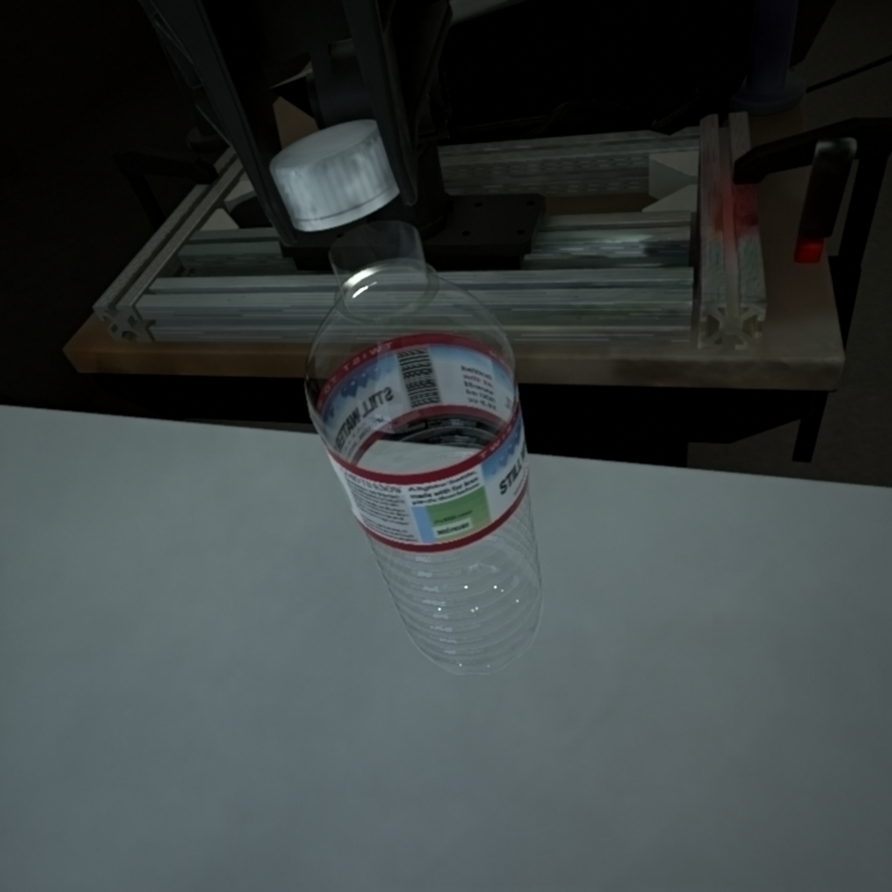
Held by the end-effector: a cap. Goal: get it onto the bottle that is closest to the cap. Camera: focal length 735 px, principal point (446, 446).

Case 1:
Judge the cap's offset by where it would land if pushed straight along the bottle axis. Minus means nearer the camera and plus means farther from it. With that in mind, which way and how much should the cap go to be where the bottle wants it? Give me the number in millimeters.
+6.6 mm

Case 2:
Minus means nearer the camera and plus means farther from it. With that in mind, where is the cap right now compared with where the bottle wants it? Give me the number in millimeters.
-6.6 mm

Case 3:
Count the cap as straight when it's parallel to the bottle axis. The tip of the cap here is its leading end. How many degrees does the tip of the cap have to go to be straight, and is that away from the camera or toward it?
9°, away from the camera

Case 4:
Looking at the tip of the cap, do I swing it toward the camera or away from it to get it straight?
Away

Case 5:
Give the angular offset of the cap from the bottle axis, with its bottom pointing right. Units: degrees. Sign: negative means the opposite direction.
6

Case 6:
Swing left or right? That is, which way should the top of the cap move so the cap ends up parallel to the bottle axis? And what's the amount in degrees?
Right, 6°

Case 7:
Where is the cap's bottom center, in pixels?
(347, 202)

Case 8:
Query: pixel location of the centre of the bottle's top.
(385, 287)

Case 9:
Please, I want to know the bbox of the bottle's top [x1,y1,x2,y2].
[333, 257, 438, 321]

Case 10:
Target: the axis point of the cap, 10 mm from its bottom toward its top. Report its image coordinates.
(331, 161)

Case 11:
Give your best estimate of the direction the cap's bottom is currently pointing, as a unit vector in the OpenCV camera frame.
[0.30, 0.75, 0.59]

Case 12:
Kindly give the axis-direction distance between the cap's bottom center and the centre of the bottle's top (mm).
29.9 mm

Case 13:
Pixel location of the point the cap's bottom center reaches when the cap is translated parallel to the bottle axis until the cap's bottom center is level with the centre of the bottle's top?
(377, 303)

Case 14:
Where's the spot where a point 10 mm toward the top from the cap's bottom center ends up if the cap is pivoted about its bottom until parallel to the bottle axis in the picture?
(336, 162)
